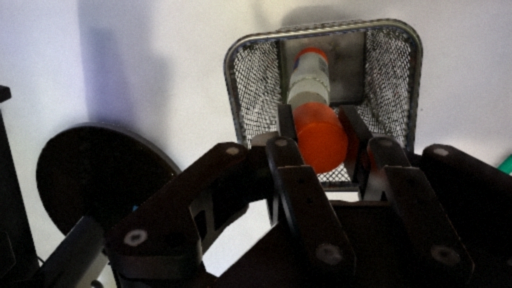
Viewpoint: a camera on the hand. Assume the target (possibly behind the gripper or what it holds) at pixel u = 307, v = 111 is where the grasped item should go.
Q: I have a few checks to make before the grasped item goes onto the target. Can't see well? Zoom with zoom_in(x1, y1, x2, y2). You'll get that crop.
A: zoom_in(260, 70, 360, 170)
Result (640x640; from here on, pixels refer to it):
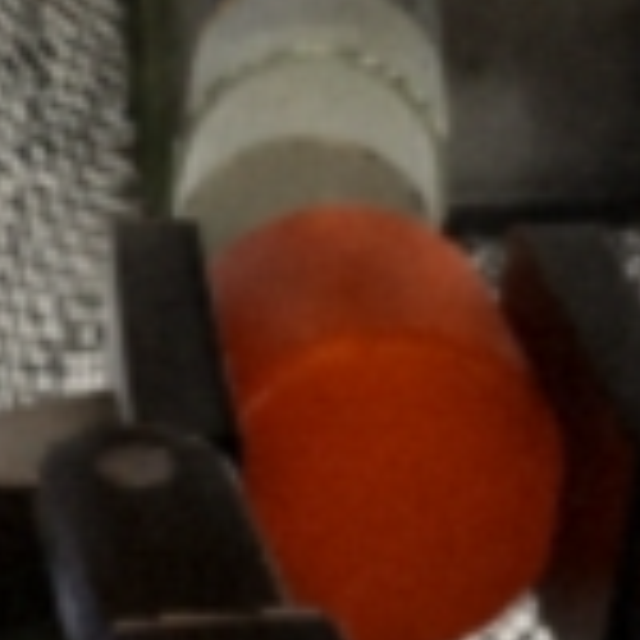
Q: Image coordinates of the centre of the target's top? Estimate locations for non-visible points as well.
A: (303, 262)
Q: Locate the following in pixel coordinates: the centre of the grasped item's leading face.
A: (331, 364)
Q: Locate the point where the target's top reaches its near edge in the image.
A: (310, 133)
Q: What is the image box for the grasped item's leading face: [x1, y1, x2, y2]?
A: [162, 204, 499, 512]
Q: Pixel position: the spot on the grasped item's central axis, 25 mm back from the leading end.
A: (382, 508)
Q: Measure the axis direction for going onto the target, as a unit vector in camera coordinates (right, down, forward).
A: [0.16, -0.49, 0.86]
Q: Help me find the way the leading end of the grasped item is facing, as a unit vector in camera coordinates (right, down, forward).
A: [0.01, -0.46, 0.89]
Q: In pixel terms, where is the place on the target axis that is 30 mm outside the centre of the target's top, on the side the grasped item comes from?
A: (292, 418)
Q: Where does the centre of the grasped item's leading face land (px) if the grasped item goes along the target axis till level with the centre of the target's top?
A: (335, 271)
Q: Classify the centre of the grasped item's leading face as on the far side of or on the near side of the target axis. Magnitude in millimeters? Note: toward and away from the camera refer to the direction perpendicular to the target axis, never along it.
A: Far side, 1 mm
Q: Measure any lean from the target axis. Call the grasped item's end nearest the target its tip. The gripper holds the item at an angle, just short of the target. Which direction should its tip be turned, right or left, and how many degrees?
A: Right, 9 degrees
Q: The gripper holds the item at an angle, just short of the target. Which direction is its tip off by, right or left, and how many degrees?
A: Left, 9 degrees
